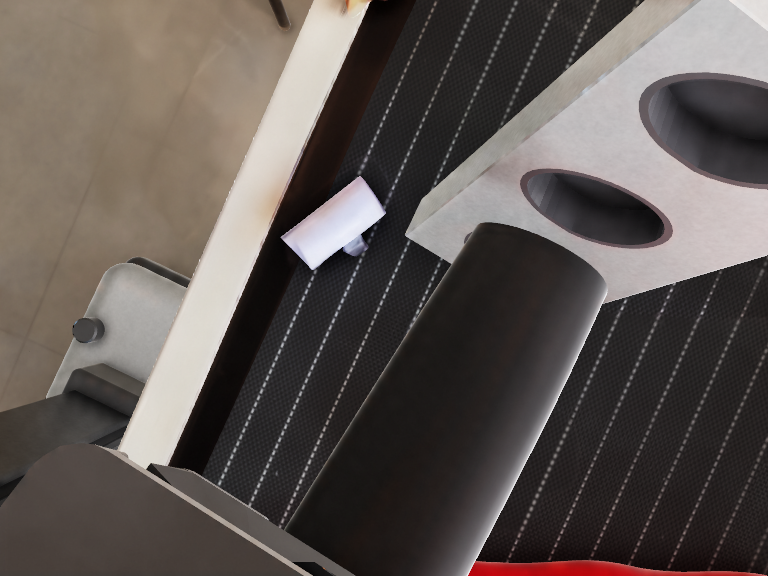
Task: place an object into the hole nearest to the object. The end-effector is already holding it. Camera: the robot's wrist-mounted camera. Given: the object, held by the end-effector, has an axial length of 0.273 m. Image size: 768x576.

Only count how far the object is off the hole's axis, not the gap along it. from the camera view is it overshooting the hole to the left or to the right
to the left
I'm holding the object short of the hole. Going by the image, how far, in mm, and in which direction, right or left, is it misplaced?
9.8 mm, left
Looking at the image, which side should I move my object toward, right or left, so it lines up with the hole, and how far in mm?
Right, 9.8 mm
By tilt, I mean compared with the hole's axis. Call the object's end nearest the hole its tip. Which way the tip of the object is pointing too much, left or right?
It points too much to the right.
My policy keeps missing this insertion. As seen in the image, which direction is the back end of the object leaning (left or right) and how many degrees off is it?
Left, 7 degrees
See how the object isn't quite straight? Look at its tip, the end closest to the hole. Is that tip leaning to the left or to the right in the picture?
Right
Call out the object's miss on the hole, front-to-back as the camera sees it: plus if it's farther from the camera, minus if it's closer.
-3.4 mm
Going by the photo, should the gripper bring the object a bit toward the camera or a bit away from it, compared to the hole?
A bit away from the camera, 3.4 mm.
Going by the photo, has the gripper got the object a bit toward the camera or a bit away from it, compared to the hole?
A bit toward the camera, 3.4 mm.
